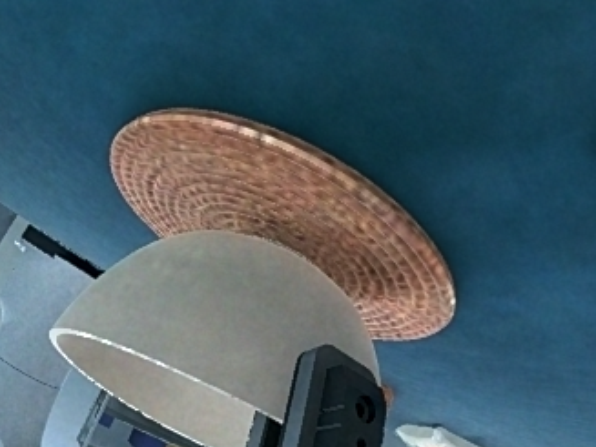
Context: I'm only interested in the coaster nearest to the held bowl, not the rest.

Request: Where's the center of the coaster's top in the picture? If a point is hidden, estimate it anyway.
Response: x=267, y=256
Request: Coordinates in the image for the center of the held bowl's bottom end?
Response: x=272, y=279
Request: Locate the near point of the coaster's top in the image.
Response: x=312, y=161
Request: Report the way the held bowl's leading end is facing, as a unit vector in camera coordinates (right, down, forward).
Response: [0.35, -0.81, 0.48]
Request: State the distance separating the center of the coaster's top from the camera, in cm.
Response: 19.0 cm
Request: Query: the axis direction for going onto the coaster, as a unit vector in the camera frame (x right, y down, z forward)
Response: [0.41, -0.87, 0.29]
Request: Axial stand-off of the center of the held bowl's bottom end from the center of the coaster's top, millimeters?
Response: 12 mm
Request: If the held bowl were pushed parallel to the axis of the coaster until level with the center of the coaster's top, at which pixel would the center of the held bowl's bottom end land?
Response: x=285, y=253
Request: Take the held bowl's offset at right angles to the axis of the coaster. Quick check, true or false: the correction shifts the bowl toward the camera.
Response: False
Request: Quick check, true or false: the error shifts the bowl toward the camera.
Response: True
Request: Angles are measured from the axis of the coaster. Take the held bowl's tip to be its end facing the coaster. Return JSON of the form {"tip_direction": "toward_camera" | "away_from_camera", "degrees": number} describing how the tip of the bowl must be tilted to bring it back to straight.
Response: {"tip_direction": "toward_camera", "degrees": 12}
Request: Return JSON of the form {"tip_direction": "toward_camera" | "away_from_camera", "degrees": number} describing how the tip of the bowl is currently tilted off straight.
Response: {"tip_direction": "away_from_camera", "degrees": 12}
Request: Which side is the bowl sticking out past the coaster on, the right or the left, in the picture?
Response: right
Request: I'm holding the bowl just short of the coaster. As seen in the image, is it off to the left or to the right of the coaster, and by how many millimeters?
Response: To the right, 6 mm
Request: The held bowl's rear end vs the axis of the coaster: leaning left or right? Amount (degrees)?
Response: right, 1 deg
